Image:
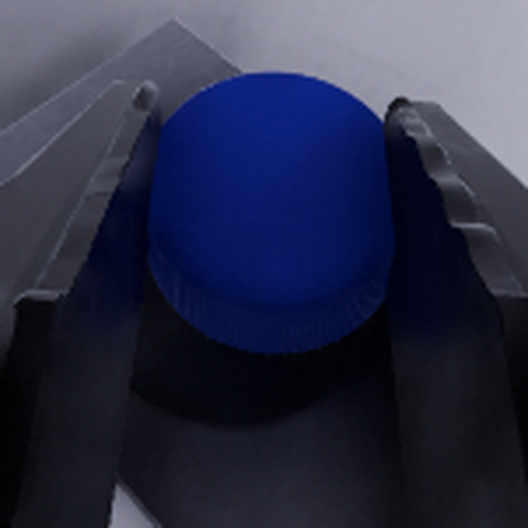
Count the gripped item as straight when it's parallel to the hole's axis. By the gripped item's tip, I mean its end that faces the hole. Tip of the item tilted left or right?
Left
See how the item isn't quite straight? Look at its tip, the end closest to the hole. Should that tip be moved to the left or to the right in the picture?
Right
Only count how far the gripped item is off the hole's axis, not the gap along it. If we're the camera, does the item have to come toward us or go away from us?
toward us
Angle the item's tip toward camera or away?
toward
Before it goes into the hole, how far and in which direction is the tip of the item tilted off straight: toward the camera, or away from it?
8° away from the camera
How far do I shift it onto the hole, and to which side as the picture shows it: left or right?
5.3 mm to the left
